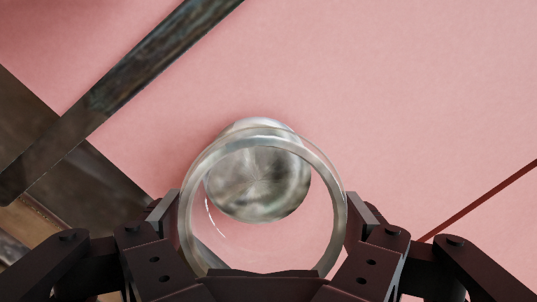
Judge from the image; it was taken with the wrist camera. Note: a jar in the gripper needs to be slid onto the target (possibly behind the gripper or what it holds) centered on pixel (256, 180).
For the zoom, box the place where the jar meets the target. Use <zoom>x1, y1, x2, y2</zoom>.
<zoom>130, 62, 370, 302</zoom>
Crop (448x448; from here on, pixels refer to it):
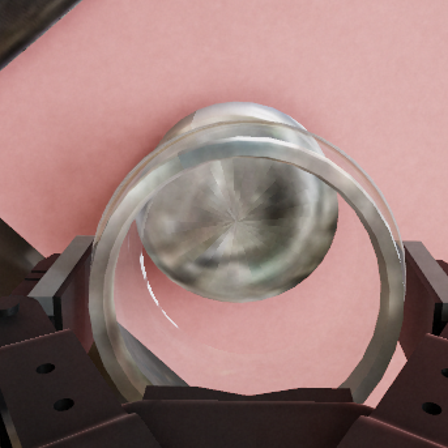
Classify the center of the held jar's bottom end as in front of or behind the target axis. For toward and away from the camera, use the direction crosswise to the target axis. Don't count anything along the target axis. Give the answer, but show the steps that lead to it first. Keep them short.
Leading end at (250, 247), target at (235, 220)
Gap along the axis ≈ 11.9 mm
Pushed straight on, it lands at (251, 231)
Its miss has a component of 9.5 px away from the viewer
Scale that way ≈ 2.72 px/mm
Offset = 9.5 / 2.72 = 3.5 mm
Final answer: behind
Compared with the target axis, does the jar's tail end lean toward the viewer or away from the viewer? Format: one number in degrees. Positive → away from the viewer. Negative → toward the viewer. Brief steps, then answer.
Leading end at (250, 247)
50 mm back along its center line: (247, 284)
If it were straight, that would be at (246, 346)
The difference has a component of 56.5 px toward the viewer
At about 3.73 px/mm, that's 56.5 / 3.73 = 15.1 mm
Its tail end leans asin(15.1 / 50) = 18° that way, so its leading end points away from the viewer
Final answer: -18
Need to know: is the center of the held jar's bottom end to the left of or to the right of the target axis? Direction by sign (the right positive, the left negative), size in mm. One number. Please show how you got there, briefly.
Leading end at (250, 247), target at (235, 220)
Gap along the axis ≈ 11.9 mm
Pushed straight on, it lands at (251, 231)
Its miss has a component of 16.4 px to the right
Scale that way ≈ 2.99 px/mm
Offset = 16.4 / 2.99 = 5.5 mm
Final answer: +5.5
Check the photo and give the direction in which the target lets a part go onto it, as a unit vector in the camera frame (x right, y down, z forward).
[0.00, -0.33, 0.95]
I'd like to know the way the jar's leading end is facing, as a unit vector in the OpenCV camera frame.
[0.00, -0.02, 1.00]
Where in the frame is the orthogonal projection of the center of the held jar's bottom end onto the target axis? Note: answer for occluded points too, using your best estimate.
(233, 236)
